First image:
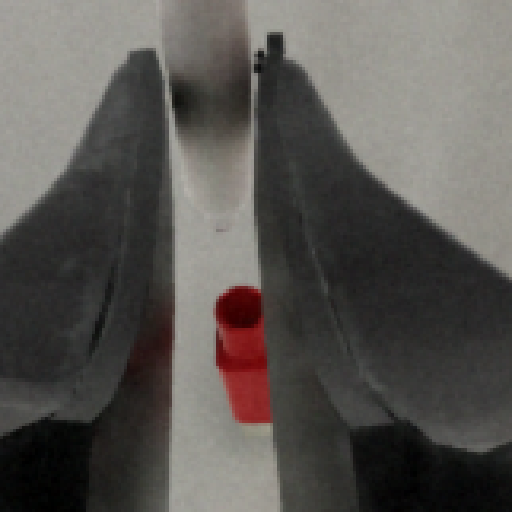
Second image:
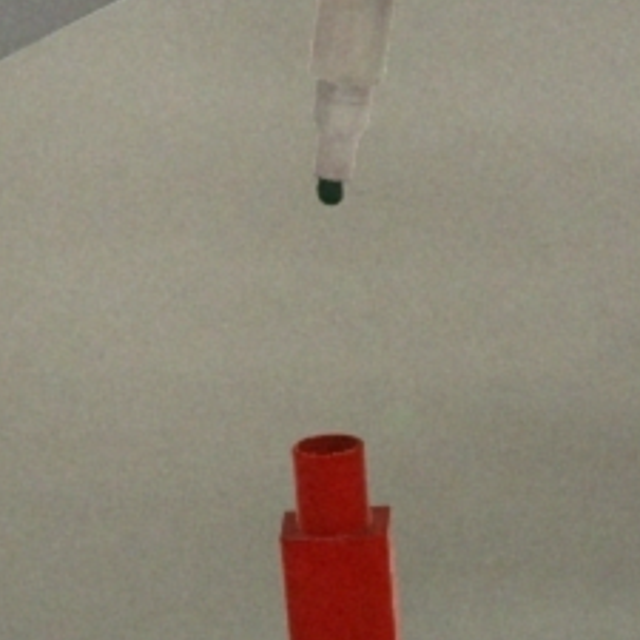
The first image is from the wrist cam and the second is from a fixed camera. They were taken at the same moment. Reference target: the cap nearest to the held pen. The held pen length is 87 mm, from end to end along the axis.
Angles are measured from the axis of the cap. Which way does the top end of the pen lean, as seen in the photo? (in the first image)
Right
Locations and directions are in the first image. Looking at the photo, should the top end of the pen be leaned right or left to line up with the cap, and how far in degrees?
Left, 3°
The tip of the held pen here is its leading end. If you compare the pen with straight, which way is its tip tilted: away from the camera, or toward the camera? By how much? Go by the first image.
Away from the camera, 13 degrees
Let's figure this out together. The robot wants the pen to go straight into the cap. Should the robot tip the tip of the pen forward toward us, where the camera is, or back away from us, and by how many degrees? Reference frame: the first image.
Forward toward us, 13 degrees.
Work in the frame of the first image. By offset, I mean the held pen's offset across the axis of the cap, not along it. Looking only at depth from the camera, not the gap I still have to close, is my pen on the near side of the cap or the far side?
It's on the near side.
